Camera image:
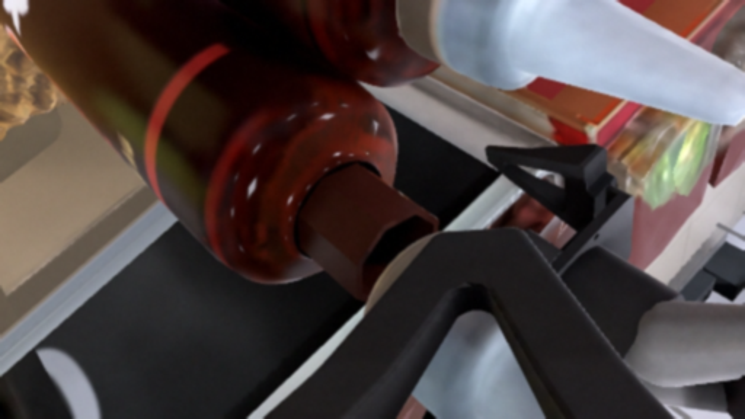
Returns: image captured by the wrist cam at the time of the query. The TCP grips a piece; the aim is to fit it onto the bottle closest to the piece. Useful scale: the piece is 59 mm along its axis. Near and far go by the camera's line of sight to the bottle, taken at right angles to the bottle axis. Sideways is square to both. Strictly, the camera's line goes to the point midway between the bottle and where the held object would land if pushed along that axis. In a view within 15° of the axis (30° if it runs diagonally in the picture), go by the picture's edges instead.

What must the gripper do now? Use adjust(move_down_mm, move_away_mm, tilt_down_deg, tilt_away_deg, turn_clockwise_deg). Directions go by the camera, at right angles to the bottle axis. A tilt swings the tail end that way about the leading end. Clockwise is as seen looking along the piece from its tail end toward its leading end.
adjust(-2.7, 2.3, 0, 9, 0)

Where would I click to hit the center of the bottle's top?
(398, 258)

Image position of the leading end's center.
(424, 299)

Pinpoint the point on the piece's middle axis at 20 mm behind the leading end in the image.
(504, 364)

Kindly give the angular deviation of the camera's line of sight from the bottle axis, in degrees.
58.4°

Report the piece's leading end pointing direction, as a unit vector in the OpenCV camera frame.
[-0.57, -0.42, 0.71]

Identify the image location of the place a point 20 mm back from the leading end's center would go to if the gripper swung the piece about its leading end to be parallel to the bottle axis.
(510, 369)

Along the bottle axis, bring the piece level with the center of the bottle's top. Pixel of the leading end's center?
(384, 265)
